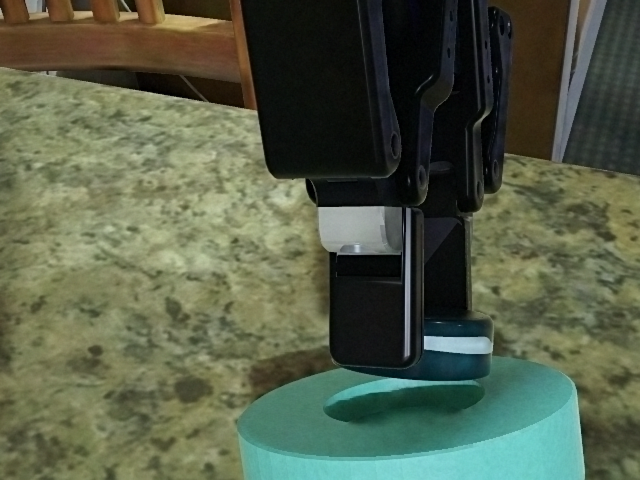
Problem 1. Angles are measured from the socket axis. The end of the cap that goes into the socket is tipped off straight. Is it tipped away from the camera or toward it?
toward
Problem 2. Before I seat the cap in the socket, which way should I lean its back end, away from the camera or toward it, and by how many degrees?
Toward the camera, by 5 degrees.
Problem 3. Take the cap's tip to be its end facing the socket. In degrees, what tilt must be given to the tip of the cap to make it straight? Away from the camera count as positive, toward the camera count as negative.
+5°
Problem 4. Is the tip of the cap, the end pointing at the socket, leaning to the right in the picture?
No
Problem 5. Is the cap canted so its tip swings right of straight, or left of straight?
Left
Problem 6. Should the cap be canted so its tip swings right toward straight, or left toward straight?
Right
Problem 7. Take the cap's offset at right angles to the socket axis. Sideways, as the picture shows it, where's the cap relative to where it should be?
Too far right
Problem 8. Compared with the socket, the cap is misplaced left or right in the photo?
Right
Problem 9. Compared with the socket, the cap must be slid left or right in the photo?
Left
